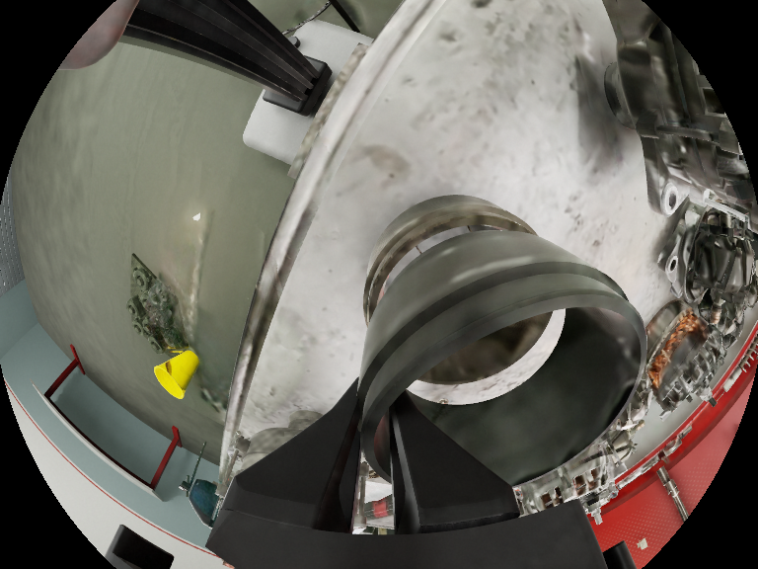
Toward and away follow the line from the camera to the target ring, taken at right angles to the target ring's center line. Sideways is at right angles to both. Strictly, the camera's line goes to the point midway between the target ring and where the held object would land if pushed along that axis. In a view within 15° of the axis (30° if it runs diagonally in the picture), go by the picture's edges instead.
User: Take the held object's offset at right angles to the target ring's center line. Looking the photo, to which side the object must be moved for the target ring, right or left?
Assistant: Left
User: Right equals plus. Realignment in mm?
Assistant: -0.9 mm
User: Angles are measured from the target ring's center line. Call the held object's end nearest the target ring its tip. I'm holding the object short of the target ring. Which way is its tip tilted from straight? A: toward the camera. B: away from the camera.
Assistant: B
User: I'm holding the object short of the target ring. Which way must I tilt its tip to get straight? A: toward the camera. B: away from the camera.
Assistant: A
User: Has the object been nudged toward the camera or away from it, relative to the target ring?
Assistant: Away from it
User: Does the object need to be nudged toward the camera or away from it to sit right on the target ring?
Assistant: Toward it
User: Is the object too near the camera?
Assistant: No
